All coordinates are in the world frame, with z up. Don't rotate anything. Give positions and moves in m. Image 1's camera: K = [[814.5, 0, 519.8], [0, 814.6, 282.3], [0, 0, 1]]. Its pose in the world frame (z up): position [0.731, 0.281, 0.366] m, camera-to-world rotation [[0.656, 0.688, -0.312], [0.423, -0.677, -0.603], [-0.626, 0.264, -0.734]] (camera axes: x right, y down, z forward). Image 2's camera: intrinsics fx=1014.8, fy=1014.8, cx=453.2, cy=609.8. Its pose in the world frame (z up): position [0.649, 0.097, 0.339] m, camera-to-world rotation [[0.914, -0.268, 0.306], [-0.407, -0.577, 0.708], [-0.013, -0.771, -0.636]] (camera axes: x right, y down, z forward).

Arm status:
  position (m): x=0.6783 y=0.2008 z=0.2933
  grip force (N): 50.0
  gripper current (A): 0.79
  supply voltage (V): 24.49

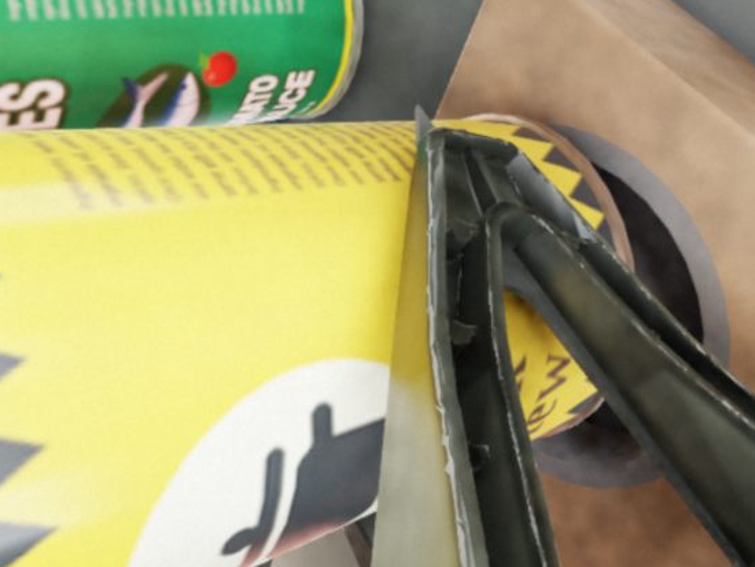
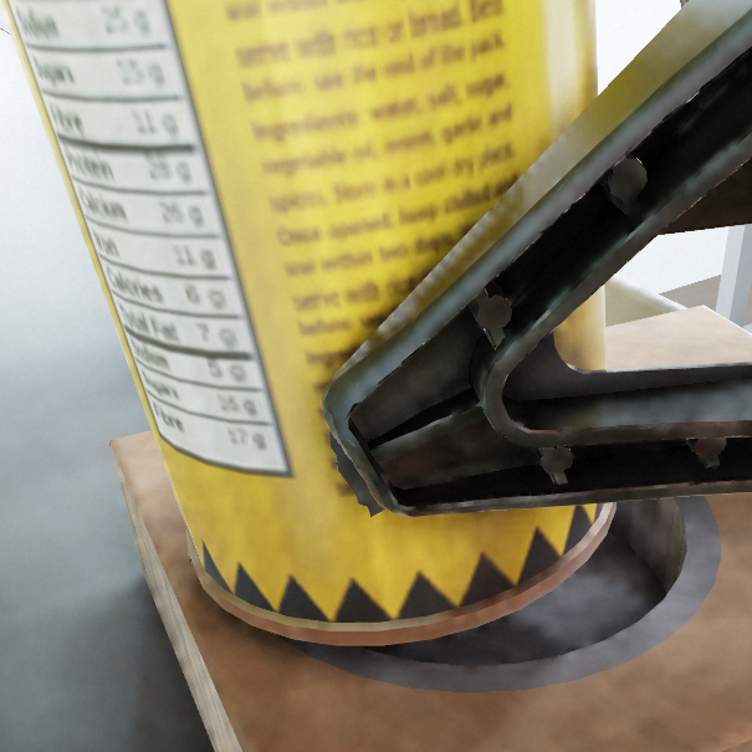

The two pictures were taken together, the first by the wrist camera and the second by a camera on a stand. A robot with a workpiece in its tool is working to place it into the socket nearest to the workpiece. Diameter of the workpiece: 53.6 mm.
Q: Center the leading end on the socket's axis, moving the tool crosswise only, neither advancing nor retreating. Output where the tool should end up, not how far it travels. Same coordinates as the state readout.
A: x=0.6876 y=0.1995 z=0.2933
